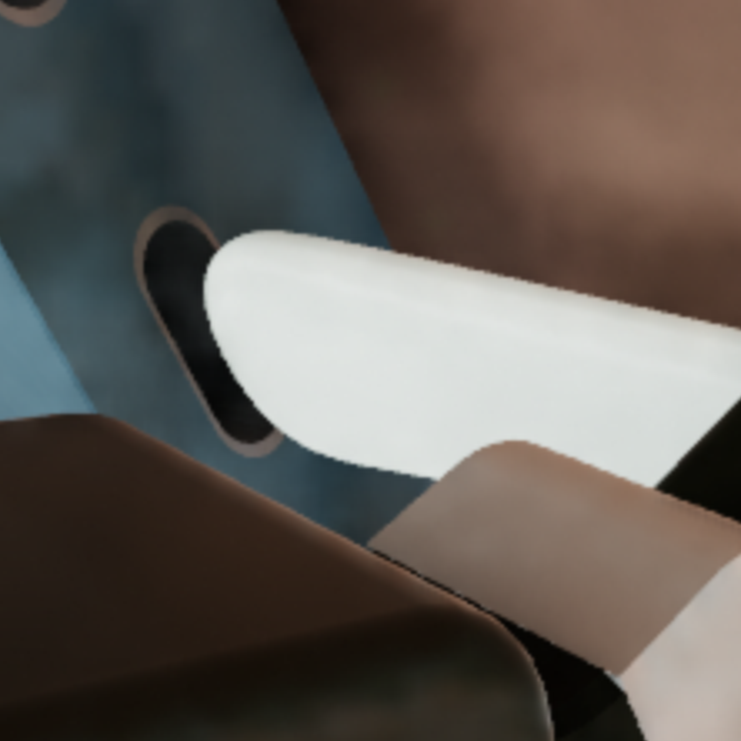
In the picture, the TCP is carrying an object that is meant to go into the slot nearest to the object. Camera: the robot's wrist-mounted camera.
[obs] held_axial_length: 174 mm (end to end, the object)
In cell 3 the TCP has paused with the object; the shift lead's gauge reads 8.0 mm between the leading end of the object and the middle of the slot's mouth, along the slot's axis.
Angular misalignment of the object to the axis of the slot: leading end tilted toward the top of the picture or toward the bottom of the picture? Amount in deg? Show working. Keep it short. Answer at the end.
Leading end at (227, 332)
50 mm back along its center line: (689, 423)
If it were straight, that would be at (664, 403)
The difference has a component of 16.7 px toward the bottom of the picture
At about 14.28 px/mm, that's 16.7 / 14.28 = 1.2 mm
Its rear end leans asin(1.2 / 50) = 1° that way, so its leading end points toward the top of the picture
Answer: 1° up

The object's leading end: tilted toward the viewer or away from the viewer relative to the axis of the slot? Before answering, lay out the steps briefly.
If it were straight, the object would be seen about 38° from end-on
It's seen about 42° from end-on
Its rear end leans 42 - 38 = 4° away from the viewer, so its leading end points toward the viewer
Answer: toward

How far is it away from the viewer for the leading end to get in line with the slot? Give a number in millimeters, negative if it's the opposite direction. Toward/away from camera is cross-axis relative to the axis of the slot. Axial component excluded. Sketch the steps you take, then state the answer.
Leading end at (227, 332), slot at (215, 334)
Gap along the axis ≈ 8.0 mm
Pushed straight in, it lands at (177, 324)
Its miss has a component of 39.5 px toward the viewer
Scale that way ≈ 8.16 px/mm
Offset = 39.5 / 8.16 = 4.8 mm
Answer: 4.8
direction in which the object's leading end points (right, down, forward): [-0.71, -0.05, 0.70]
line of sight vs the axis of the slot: 38°
